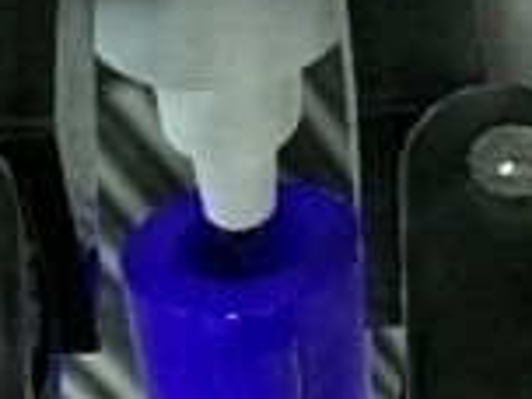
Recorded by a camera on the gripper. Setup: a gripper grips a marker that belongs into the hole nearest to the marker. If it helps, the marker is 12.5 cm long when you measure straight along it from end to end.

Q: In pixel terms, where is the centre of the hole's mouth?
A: (242, 246)
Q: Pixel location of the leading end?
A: (244, 248)
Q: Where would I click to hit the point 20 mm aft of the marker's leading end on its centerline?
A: (232, 133)
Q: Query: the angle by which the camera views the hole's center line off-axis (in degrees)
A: 41.4°
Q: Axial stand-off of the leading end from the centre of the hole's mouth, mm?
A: 4 mm
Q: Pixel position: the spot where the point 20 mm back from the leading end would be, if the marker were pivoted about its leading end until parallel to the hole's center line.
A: (225, 88)
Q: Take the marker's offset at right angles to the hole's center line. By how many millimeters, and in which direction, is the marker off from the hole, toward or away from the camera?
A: 4 mm toward the camera
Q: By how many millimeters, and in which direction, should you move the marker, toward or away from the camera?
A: 4 mm away from the camera
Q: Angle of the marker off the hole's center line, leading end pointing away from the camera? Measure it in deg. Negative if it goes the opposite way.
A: 13.5
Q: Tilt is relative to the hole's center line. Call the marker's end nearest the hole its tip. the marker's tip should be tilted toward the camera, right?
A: yes
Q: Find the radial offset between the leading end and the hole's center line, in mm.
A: 4 mm
